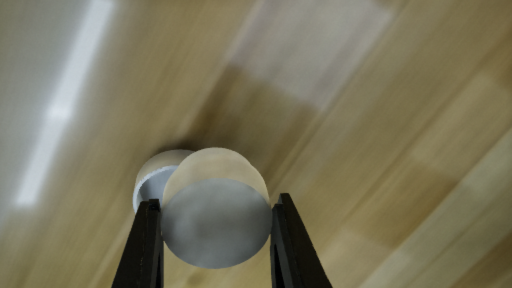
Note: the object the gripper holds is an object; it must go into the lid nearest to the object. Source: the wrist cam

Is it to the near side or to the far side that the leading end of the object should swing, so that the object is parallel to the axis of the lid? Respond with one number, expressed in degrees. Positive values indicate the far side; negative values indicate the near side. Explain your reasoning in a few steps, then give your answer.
Leading end at (215, 184)
20 mm back along its center line: (216, 218)
If it were straight, that would be at (217, 224)
The difference has a component of 5.3 px to the near side
At about 2.47 px/mm, that's 5.3 / 2.47 = 2.1 mm
Its back end leans asin(2.1 / 20) = 6° that way, so its leading end points to the far side
So: -6
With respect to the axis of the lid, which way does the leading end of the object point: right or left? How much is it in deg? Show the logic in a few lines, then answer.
Leading end at (215, 184)
20 mm back along its center line: (216, 218)
If it were straight, that would be at (217, 224)
The difference has a component of 0.7 px left
At about 3.27 px/mm, that's 0.7 / 3.27 = 0.2 mm
Its back end leans asin(0.2 / 20) = 1° that way, so its leading end points right
So: Right, 1°
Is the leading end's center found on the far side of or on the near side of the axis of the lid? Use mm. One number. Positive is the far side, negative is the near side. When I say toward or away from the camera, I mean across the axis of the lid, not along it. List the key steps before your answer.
Leading end at (215, 184), lid at (179, 203)
Gap along the axis ≈ 5.0 mm
Pushed straight in, it lands at (214, 176)
Its miss has a component of 26.3 px to the near side
Scale that way ≈ 2.2 px/mm
Offset = 26.3 / 2.2 = 12.0 mm
So: -12.0
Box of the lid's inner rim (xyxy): [136, 168, 222, 234]
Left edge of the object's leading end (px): (172, 185)
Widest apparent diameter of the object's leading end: 84 px
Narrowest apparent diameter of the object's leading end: 71 px
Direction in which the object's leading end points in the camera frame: [-0.11, -0.43, 0.89]
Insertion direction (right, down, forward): [-0.11, -0.53, 0.84]
